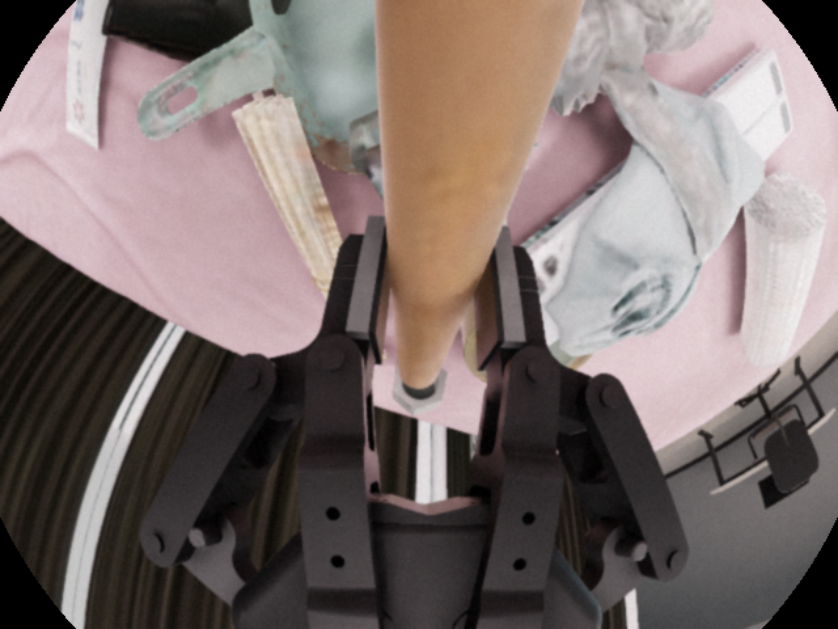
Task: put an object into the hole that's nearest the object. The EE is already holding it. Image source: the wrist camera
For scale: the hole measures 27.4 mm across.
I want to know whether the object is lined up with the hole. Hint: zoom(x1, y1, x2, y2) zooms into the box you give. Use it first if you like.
zoom(350, 300, 500, 450)
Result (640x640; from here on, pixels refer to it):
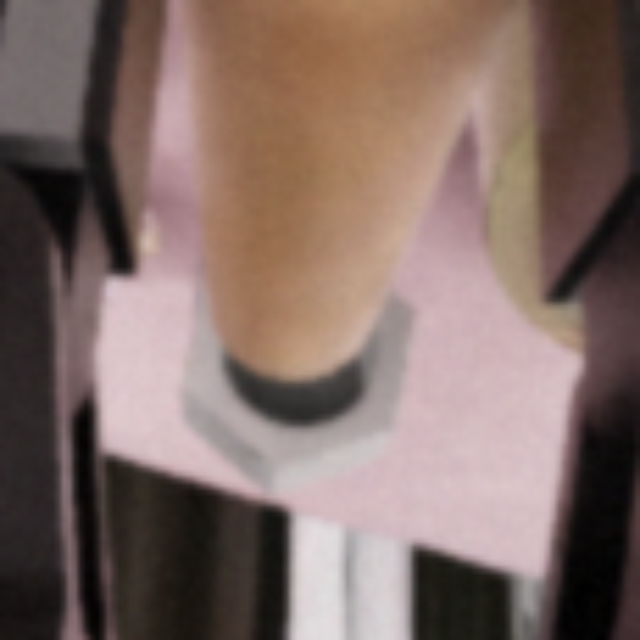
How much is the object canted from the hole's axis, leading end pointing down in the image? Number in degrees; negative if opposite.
-3
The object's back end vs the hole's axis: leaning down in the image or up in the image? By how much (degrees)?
down, 3°
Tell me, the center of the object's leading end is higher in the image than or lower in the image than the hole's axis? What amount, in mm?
higher, 2.4 mm
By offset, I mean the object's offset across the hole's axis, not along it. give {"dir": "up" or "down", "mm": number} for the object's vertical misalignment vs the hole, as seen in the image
{"dir": "up", "mm": 2.4}
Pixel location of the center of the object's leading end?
[292, 299]
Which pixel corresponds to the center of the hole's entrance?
[299, 349]
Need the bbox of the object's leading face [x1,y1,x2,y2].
[208, 218, 375, 381]
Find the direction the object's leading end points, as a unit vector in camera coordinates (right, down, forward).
[-0.04, 0.39, 0.92]
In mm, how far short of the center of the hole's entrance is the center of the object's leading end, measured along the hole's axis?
Unclear when looking along the axis: about 14 to 39 mm. A look from the side would settle it.
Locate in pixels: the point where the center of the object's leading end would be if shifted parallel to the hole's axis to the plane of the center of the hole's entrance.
[284, 335]
